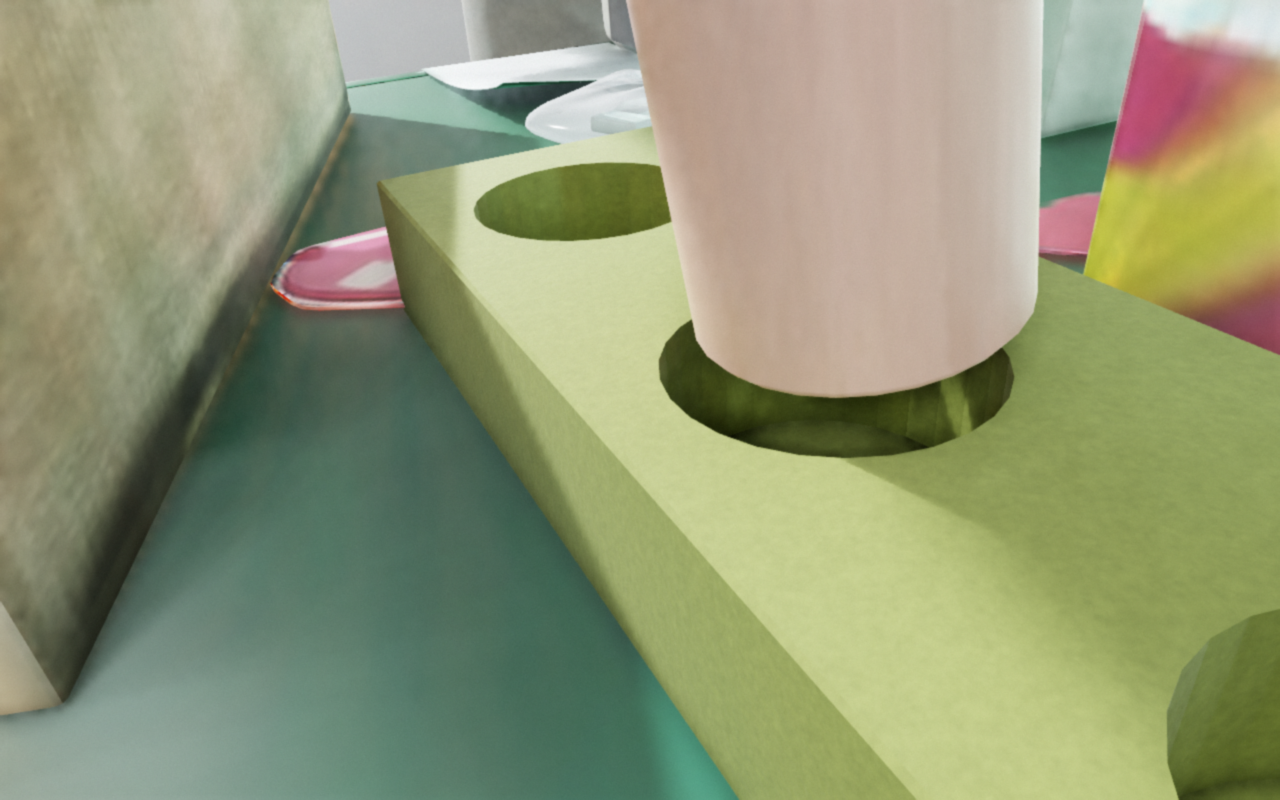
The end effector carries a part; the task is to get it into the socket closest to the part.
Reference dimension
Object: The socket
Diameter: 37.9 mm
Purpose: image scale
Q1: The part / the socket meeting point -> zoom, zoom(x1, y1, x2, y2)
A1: zoom(490, 0, 1260, 770)
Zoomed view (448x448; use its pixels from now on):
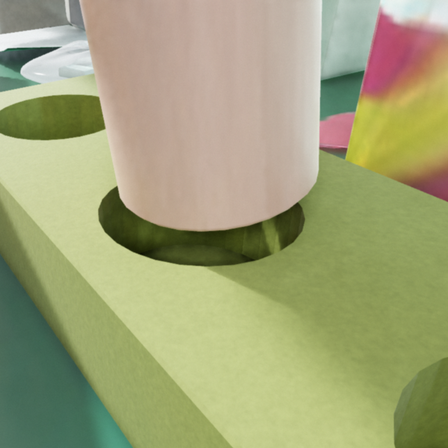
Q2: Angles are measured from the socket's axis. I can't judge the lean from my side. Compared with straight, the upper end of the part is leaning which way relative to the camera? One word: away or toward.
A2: toward
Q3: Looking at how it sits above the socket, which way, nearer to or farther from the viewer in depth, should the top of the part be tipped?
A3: Away from the viewer
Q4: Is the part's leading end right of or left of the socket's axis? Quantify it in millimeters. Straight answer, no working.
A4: Right, 2.7 mm
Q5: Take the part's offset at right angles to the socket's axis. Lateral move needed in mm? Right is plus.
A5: -2.7 mm
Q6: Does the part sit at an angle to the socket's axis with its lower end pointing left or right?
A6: Right
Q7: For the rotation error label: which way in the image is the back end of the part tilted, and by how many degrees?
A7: Left, 8°
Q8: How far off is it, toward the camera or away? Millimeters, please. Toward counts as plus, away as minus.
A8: -1.8 mm
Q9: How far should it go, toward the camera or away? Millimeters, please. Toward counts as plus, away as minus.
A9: +1.8 mm
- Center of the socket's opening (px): (197, 208)
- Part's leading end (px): (214, 180)
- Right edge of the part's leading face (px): (317, 171)
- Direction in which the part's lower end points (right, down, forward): [0.21, 0.82, 0.53]
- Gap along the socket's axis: 5.3 mm
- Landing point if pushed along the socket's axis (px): (212, 205)
